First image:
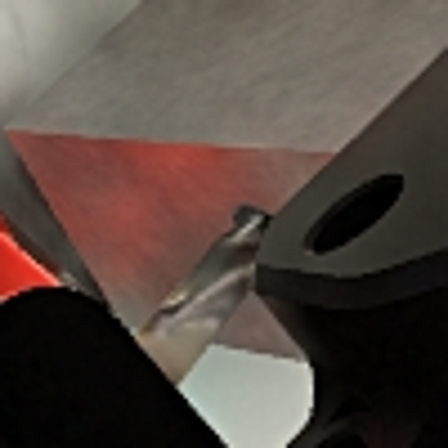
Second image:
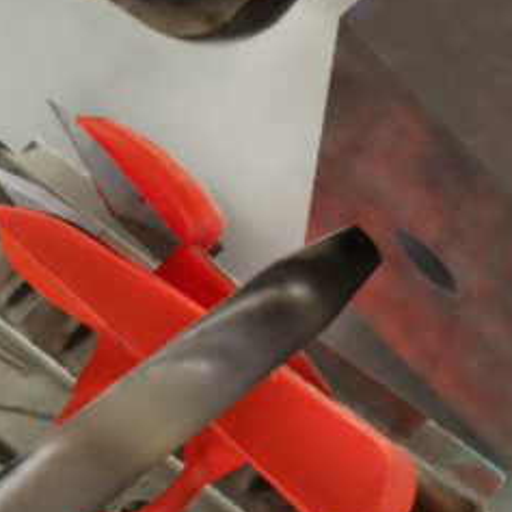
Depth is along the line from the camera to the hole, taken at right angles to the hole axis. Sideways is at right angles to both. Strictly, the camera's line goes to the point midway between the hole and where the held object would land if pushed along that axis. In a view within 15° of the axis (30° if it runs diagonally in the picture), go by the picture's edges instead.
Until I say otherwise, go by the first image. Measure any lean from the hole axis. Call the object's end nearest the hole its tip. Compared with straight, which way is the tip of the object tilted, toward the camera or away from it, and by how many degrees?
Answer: Away from the camera, 9°
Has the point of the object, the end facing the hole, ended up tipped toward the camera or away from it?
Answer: Away from it
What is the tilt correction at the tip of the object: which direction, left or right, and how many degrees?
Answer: Right, 2°
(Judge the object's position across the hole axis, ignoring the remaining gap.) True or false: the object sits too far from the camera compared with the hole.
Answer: False
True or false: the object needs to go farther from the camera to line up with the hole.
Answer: True
